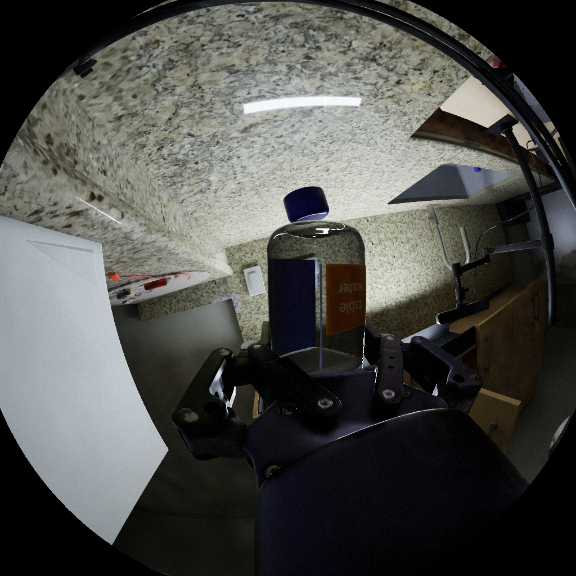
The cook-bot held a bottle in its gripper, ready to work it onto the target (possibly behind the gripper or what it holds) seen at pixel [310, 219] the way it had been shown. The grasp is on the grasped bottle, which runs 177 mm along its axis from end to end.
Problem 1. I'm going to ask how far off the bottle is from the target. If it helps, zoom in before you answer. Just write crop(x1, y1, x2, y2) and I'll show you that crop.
crop(230, 180, 440, 390)
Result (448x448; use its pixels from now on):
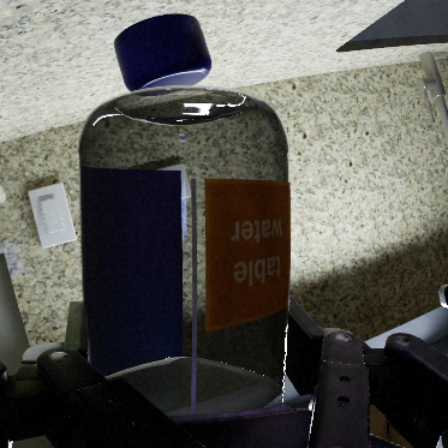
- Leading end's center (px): (182, 103)
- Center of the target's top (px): (171, 85)
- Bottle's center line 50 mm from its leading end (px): (185, 253)
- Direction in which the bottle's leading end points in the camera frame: [-0.02, -1.00, -0.06]
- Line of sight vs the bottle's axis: 78 deg
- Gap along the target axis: 7.1 mm
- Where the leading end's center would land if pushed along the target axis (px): (176, 83)
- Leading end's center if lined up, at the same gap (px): (177, 104)
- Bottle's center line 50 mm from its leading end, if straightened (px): (221, 249)

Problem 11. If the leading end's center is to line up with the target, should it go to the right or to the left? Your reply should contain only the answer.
Left

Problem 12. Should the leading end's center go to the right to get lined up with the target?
No
